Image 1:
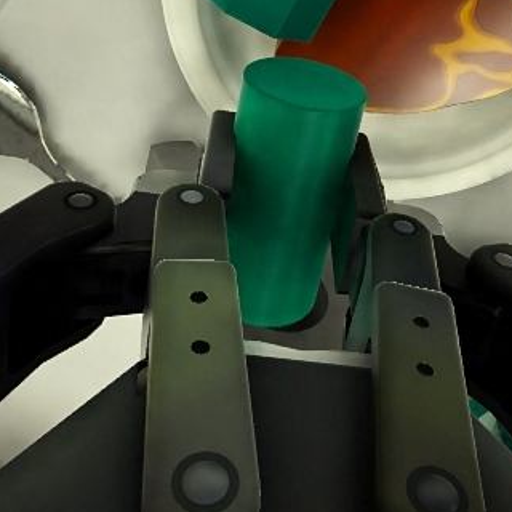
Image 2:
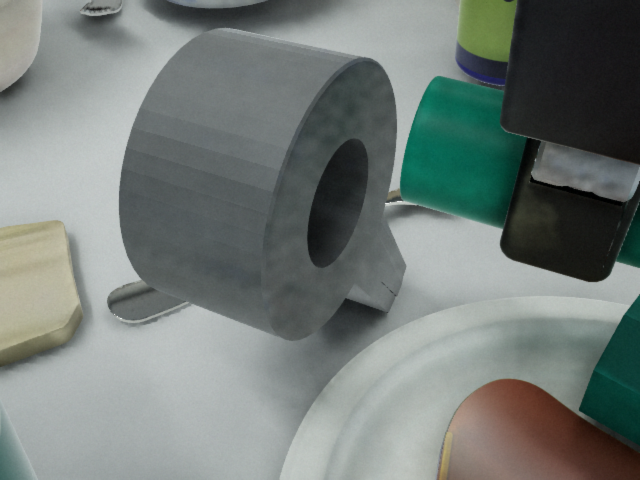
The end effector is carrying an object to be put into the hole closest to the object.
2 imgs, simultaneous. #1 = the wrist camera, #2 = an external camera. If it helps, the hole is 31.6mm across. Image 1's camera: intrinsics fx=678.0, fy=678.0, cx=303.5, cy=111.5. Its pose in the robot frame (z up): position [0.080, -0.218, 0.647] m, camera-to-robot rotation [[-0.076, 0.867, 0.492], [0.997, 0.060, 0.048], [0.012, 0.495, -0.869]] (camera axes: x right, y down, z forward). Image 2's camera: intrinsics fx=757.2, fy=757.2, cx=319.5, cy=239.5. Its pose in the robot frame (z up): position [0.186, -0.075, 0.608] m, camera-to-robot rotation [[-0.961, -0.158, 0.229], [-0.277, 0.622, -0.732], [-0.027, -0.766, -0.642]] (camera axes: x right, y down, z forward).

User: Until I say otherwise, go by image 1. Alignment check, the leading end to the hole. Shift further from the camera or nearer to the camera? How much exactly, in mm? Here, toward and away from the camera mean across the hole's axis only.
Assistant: further, 19 mm
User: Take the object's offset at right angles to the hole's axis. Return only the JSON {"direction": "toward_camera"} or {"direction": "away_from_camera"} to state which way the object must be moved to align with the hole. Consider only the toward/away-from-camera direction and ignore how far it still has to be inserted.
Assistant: {"direction": "away_from_camera"}
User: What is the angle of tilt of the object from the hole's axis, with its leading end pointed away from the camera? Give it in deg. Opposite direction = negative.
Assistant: -3
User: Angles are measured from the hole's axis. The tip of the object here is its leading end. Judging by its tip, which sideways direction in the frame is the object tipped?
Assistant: Right
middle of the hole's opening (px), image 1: (277, 289)
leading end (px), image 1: (261, 288)
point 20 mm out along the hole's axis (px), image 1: (296, 238)
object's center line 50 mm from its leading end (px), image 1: (298, 118)
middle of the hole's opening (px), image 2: (339, 204)
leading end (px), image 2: (420, 138)
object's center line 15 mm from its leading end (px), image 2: (486, 156)
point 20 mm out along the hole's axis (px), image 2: (418, 227)
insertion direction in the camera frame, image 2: [-0.88, -0.28, 0.38]
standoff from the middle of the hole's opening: 16 mm
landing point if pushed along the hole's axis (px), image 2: (355, 122)
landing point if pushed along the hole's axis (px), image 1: (246, 330)
